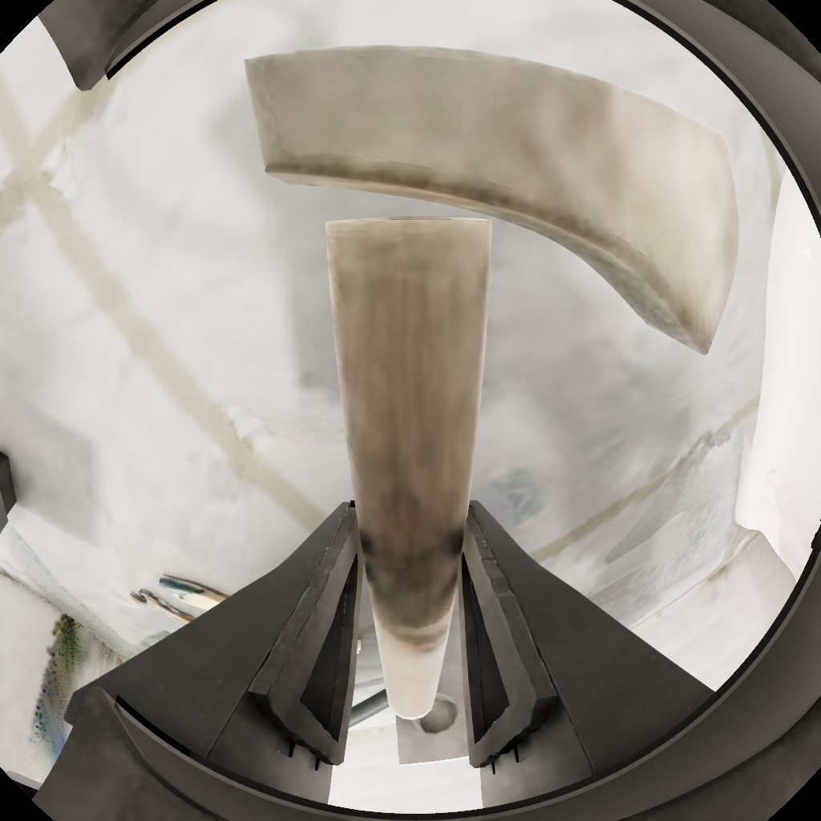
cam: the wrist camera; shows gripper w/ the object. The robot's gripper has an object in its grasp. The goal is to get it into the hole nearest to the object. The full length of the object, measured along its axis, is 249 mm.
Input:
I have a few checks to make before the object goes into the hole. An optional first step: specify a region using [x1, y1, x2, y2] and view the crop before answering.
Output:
[310, 600, 510, 800]
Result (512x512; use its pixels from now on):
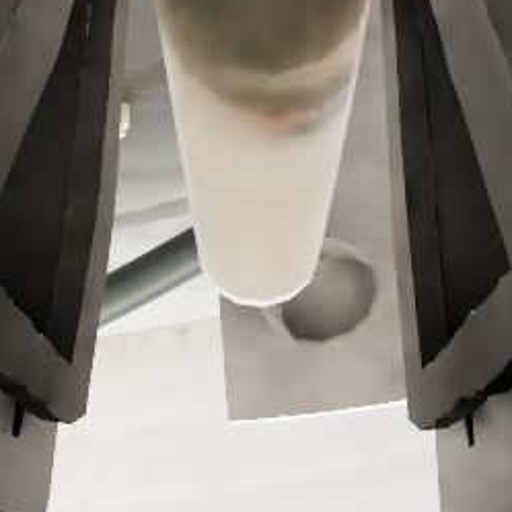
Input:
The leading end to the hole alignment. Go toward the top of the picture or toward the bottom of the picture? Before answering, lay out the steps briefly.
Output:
Leading end at (259, 254), hole at (316, 288)
Gap along the axis ≈ 13.5 mm
Pushed straight in, it lands at (273, 266)
Its miss has a component of 25.0 px toward the top of the picture
Scale that way ≈ 3.86 px/mm
Offset = 25.0 / 3.86 = 6.5 mm
So: down
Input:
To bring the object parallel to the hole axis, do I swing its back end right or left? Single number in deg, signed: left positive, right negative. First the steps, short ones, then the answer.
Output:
Leading end at (259, 254)
50 mm back along its center line: (252, 185)
If it were straight, that would be at (191, 197)
The difference has a component of 59.1 px right
At about 5.47 px/mm, that's 59.1 / 5.47 = 10.8 mm
Its back end leans asin(10.8 / 50) = 12° that way, so its leading end points left
So: 12
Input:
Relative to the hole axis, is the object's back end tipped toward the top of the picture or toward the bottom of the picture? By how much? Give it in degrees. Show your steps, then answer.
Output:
Leading end at (259, 254)
50 mm back along its center line: (252, 185)
If it were straight, that would be at (191, 197)
The difference has a component of 10.8 px toward the top of the picture
At about 4.97 px/mm, that's 10.8 / 4.97 = 2.2 mm
Its back end leans asin(2.2 / 50) = 3° that way, so its leading end points toward the bottom of the picture
So: 3° up
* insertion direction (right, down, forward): [0.24, 0.82, 0.53]
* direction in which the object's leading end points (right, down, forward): [0.03, 0.86, 0.50]
